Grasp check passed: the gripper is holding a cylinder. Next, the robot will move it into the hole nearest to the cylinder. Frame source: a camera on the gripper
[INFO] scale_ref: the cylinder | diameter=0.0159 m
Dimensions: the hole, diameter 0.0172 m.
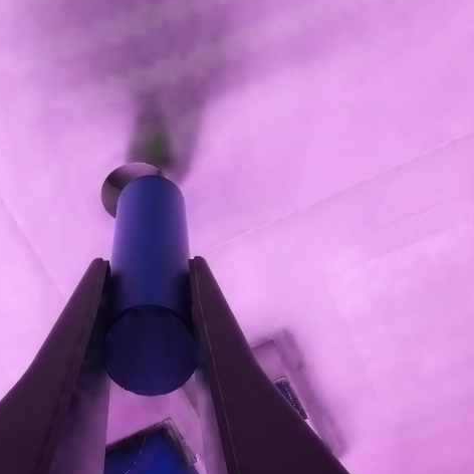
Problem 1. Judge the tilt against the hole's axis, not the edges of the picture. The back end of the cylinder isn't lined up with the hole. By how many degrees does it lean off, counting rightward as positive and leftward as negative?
-5°
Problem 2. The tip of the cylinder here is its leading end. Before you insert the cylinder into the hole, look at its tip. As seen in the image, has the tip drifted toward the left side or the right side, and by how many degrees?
The right side, 5 degrees
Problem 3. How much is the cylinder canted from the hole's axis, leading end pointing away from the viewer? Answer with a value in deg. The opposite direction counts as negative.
+10
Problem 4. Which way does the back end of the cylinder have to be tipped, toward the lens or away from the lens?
Away from the lens
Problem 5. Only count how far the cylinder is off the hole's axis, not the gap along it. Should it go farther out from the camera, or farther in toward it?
Farther out from the camera, 2.3 mm.
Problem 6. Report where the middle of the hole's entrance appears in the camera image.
[135, 193]
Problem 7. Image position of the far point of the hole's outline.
[140, 223]
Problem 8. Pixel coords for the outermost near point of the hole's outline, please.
[131, 163]
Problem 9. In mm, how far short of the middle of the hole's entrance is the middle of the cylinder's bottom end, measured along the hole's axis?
9.3 mm
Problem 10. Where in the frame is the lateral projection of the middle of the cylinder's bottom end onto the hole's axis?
[138, 216]
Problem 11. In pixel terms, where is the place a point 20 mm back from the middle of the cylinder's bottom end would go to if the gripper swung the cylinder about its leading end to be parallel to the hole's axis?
[161, 265]
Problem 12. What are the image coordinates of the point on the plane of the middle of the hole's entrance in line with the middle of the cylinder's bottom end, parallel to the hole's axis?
[147, 183]
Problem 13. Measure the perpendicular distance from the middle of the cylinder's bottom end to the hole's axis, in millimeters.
4.0
